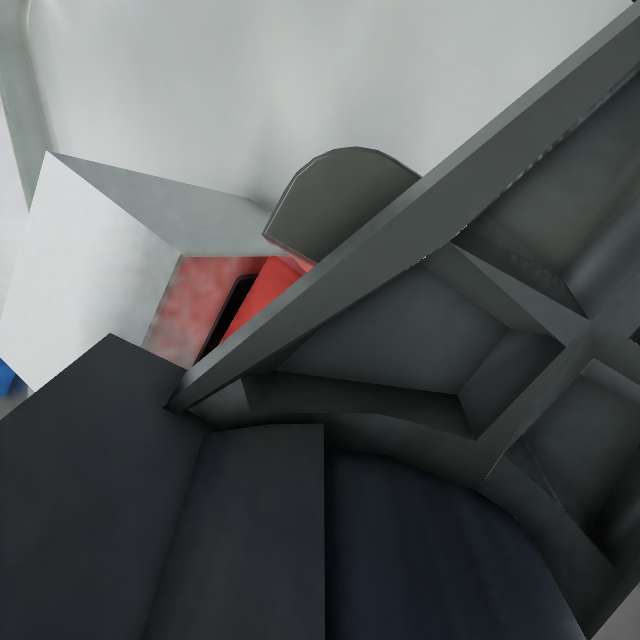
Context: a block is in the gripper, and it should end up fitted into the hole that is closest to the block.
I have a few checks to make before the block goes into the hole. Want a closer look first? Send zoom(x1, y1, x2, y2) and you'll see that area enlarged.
zoom(130, 150, 450, 470)
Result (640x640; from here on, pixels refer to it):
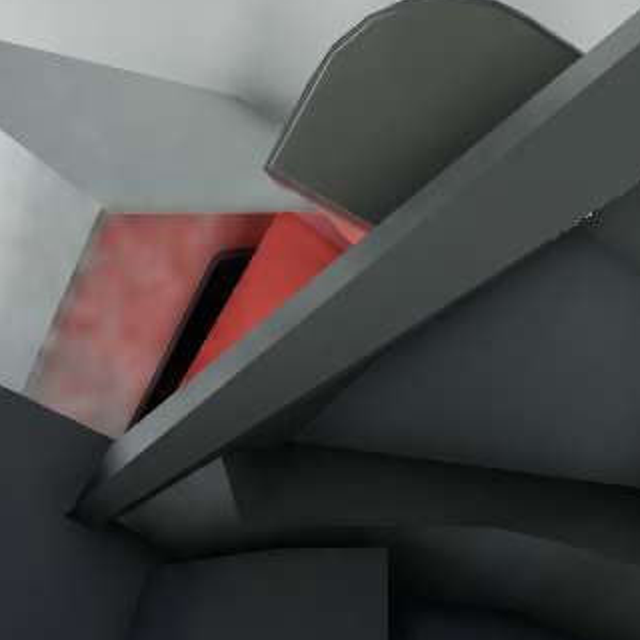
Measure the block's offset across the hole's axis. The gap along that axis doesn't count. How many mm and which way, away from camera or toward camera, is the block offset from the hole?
4.5 mm toward the camera.
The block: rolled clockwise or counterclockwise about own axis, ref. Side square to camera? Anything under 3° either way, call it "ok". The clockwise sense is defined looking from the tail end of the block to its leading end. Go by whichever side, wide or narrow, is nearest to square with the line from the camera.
Counterclockwise
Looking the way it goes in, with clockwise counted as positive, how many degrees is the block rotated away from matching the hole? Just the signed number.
+2
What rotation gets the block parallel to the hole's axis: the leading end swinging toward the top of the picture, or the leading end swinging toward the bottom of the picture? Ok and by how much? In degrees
1° down
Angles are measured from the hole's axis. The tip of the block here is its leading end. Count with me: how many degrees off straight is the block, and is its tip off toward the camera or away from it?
2 degrees, toward the camera.
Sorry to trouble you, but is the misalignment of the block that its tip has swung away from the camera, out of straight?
No
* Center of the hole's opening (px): (237, 344)
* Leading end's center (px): (278, 301)
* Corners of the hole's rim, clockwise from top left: (218, 259), (338, 247), (251, 402), (118, 458)
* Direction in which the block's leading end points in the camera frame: [-0.78, -0.59, 0.21]
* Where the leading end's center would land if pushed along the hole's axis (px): (265, 291)
